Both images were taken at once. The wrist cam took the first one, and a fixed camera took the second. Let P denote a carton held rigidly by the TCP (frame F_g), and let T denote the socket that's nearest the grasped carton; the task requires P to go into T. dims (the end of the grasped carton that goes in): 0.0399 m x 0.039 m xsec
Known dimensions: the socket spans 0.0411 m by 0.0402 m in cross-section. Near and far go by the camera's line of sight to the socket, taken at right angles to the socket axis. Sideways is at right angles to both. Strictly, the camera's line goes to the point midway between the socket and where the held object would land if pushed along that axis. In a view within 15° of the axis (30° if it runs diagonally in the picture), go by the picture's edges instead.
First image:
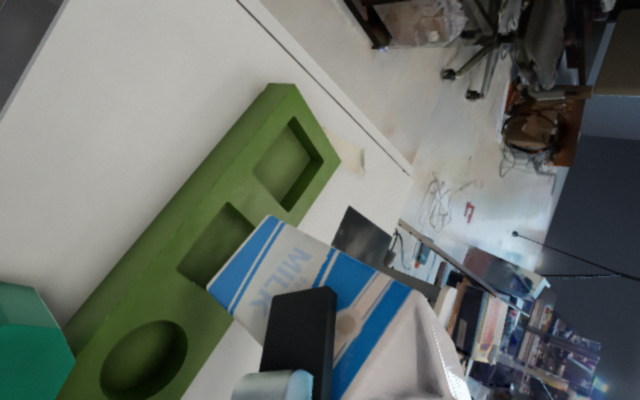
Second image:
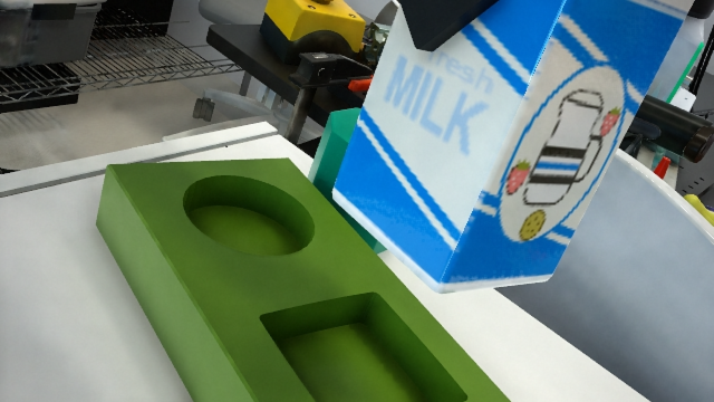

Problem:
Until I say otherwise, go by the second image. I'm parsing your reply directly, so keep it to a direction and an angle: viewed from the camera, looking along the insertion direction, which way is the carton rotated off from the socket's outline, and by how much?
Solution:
clockwise 2°

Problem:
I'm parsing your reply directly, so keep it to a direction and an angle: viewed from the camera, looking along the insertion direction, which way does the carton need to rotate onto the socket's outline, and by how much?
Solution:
counterclockwise 2°

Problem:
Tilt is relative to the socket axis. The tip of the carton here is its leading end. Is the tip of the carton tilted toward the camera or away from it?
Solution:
toward

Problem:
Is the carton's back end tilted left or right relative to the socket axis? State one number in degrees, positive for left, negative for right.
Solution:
2

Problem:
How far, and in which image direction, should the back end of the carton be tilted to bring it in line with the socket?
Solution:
2° to the right

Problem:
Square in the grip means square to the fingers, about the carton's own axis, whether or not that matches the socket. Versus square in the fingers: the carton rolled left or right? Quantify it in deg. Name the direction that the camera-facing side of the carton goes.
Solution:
left, 2°

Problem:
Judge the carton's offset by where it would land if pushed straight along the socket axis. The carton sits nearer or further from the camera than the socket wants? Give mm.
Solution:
Further, 6 mm.
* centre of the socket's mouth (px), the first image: (226, 253)
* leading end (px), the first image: (262, 271)
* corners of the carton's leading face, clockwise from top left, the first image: (267, 212), (309, 258), (257, 325), (203, 286)
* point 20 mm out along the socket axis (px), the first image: (250, 266)
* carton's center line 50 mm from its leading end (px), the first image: (338, 327)
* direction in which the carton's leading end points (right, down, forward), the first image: [-0.64, -0.25, 0.72]
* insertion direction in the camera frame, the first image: [-0.73, -0.22, 0.65]
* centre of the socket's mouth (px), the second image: (363, 356)
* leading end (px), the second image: (437, 241)
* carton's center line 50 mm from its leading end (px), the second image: (528, 32)
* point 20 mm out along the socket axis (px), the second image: (392, 296)
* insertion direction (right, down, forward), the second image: [-0.33, 0.81, 0.48]
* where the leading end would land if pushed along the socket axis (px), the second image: (384, 350)
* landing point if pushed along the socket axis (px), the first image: (218, 247)
